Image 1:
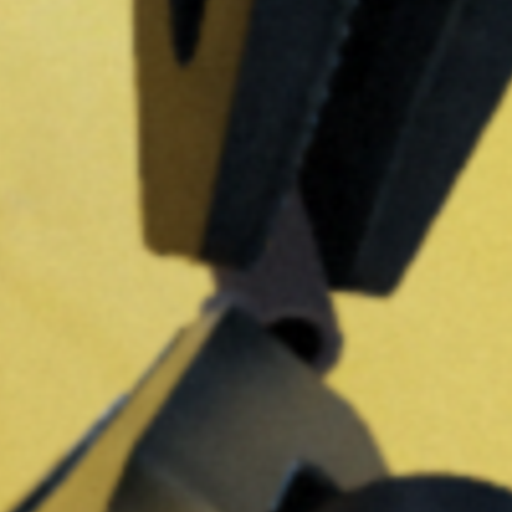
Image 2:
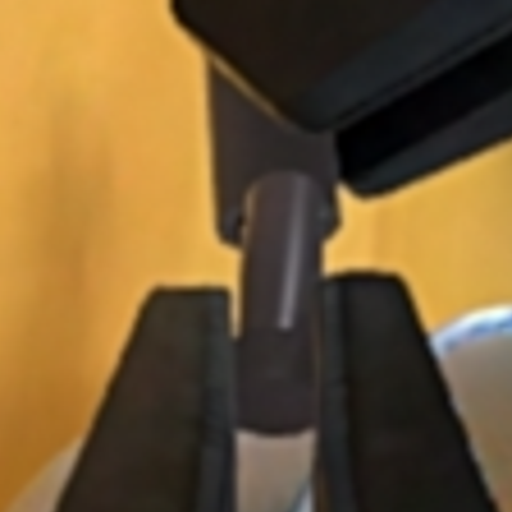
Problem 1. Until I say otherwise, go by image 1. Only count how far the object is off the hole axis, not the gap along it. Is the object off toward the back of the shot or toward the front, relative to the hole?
Toward the front
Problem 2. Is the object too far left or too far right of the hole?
left
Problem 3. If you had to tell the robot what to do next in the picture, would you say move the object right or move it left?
I'd say move it right.
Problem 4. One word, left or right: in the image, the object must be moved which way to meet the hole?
right
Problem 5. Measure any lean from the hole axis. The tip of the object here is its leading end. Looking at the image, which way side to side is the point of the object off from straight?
Right
